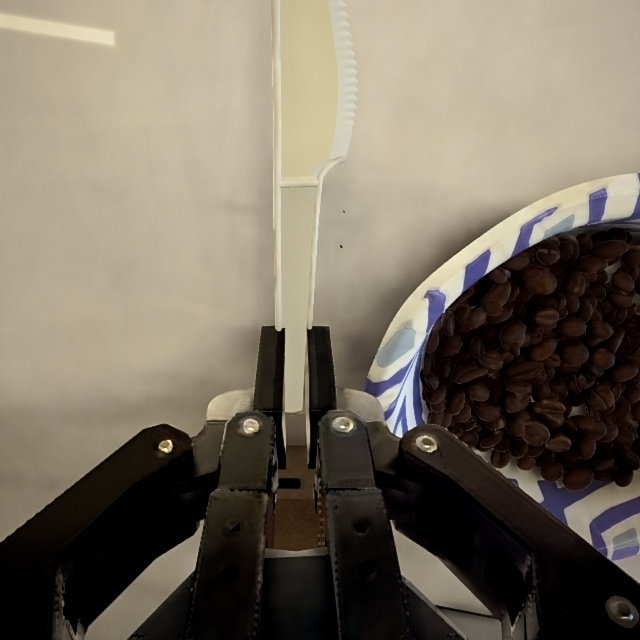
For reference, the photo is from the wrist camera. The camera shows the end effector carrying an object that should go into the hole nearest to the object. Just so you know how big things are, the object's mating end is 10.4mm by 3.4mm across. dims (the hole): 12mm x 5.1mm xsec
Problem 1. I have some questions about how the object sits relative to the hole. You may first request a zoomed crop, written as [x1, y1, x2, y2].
[160, 290, 450, 580]
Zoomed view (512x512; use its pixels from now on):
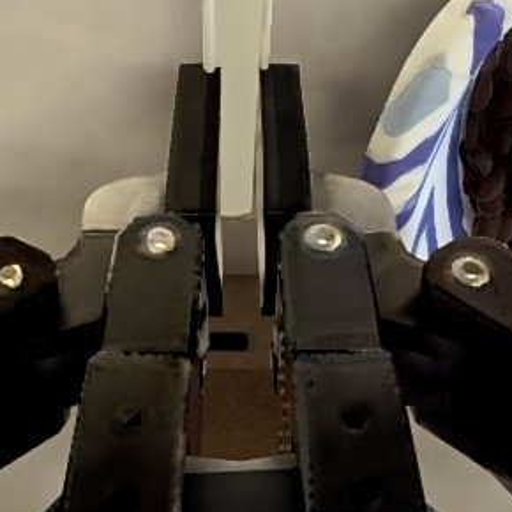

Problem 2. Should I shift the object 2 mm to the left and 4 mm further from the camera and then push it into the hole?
No. Swing the object's tail end 8 degrees further from the camera, pivoting on its leading end. Turn it 4 degrees clockwise, as seen from its tail end. Then make that move, and guide it straight in.

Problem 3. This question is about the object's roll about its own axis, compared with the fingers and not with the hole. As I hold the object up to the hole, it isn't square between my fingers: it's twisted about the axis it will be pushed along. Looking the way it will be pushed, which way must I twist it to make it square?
Clockwise

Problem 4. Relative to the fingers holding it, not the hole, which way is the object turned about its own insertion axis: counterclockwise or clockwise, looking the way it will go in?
Counterclockwise
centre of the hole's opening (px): (219, 341)
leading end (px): (233, 218)
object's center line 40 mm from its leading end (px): (236, 47)
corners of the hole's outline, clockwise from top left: (190, 332), (248, 332), (248, 350), (189, 350)
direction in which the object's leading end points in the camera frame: [-0.04, 0.79, 0.61]
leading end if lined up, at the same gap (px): (225, 205)
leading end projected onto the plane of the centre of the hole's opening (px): (226, 355)
